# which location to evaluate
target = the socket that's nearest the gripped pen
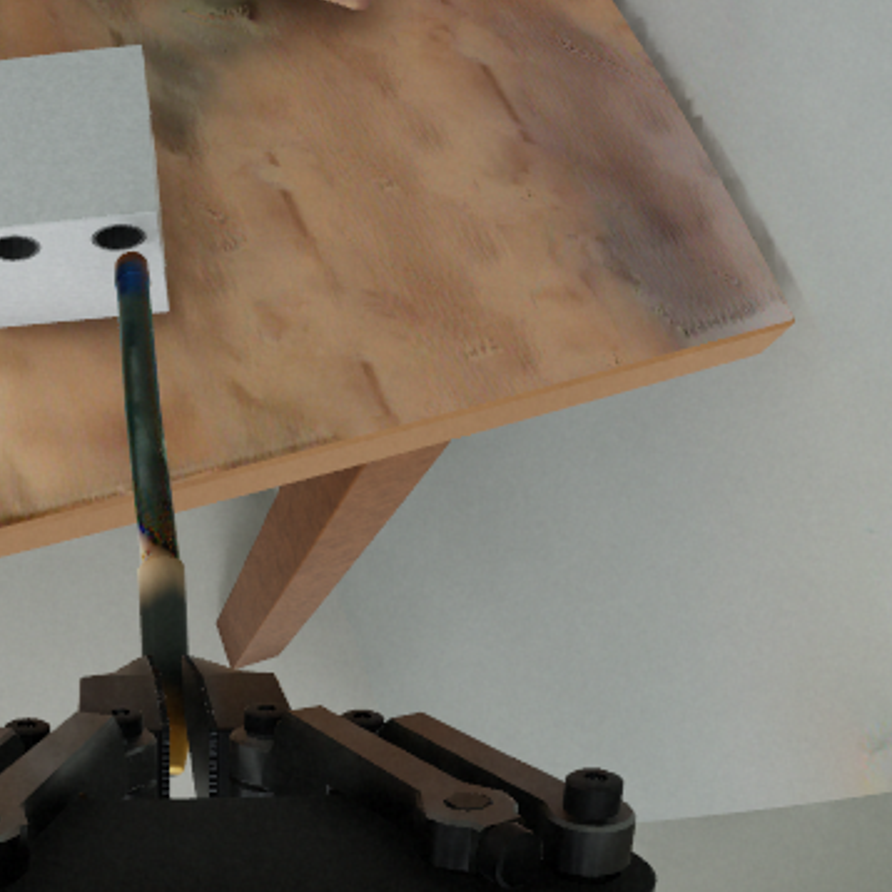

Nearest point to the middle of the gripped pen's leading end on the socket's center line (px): (120, 263)
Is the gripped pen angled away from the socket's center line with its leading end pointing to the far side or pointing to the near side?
Far side
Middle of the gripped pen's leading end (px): (131, 259)
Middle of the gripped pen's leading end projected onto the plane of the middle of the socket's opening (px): (129, 233)
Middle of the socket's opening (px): (118, 237)
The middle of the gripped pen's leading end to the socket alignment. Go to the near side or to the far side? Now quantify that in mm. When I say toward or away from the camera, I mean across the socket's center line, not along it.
Far side, 2 mm
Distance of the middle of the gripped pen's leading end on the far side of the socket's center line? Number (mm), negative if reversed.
-2
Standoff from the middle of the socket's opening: 8 mm
